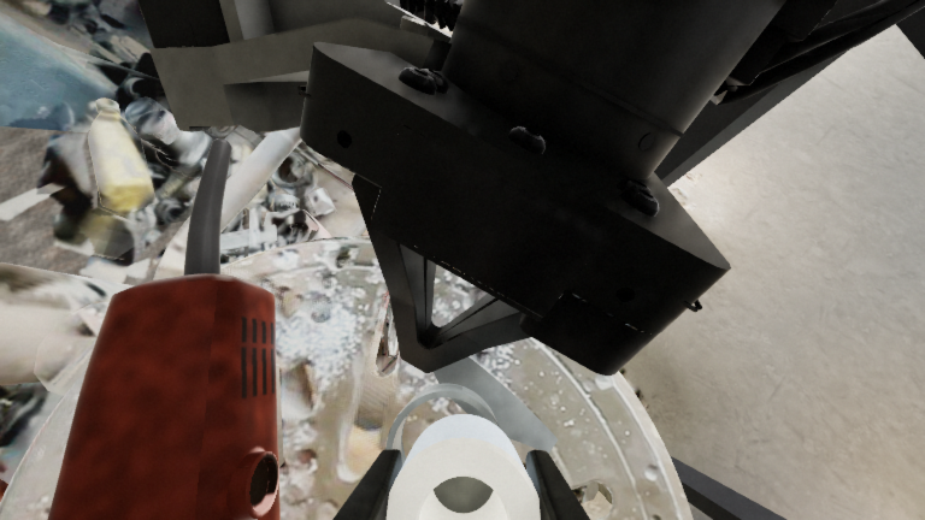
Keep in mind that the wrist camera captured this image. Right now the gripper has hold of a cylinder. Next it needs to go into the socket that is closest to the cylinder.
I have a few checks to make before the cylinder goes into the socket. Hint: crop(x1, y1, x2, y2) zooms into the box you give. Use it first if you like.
crop(360, 280, 600, 520)
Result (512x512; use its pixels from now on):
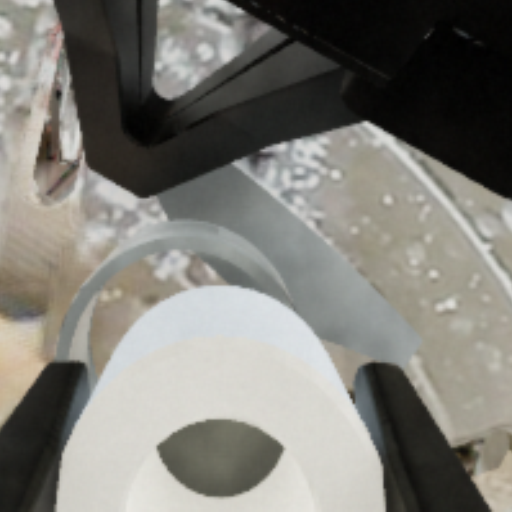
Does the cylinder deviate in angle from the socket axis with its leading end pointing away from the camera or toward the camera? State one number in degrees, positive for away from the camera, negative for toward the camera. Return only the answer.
0.9
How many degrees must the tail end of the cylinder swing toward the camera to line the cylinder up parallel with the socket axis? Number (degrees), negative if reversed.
-0.9
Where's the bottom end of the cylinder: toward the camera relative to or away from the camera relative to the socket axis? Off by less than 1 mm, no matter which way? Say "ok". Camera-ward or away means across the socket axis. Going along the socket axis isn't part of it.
away
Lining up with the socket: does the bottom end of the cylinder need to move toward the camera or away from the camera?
toward
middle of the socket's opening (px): [180, 371]
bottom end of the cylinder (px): [220, 415]
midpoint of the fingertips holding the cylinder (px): [221, 394]
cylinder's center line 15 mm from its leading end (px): [220, 459]
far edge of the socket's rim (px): [171, 501]
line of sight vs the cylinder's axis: 17.4 deg
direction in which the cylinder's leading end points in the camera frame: [0.00, 0.25, 0.97]
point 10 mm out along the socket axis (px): [177, 393]
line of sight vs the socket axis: 15.9 deg
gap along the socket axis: 9.4 mm
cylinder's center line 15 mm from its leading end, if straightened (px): [220, 461]
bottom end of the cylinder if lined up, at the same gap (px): [177, 391]
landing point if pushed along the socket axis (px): [220, 393]
